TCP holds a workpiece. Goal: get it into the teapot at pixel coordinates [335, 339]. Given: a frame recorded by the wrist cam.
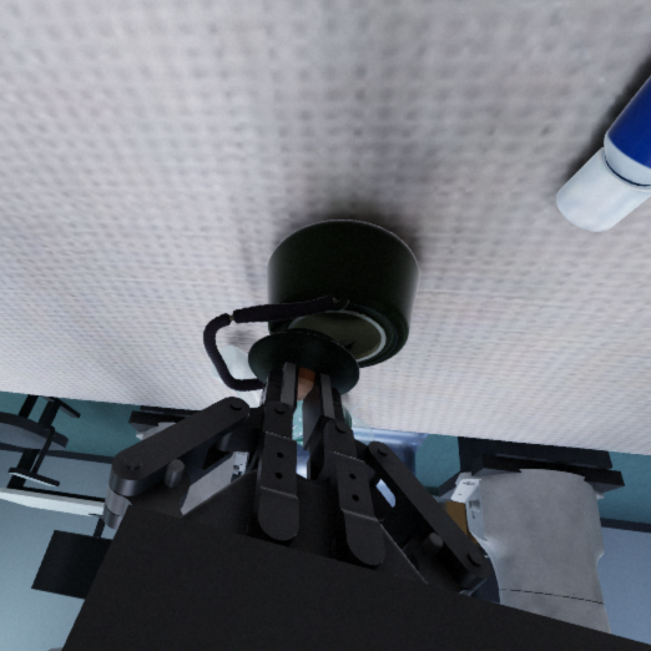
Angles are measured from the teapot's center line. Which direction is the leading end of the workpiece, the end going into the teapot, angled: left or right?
right

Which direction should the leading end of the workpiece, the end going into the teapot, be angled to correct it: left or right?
left

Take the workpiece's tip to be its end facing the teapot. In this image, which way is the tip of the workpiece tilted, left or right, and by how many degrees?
Right, 3 degrees

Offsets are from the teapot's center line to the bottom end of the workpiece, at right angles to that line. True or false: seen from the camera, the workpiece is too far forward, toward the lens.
True

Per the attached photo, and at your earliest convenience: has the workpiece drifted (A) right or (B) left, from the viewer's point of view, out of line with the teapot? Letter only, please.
B

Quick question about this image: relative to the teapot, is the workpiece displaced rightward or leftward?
It's displaced leftward.

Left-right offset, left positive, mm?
16.1 mm

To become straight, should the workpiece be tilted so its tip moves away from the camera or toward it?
It should be tilted so its tip moves toward the camera.

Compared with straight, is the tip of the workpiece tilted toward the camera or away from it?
The tip is tilted 5° away from the camera.

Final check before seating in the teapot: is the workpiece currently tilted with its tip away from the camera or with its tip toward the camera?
It is tilted with its tip 5° away from the camera.
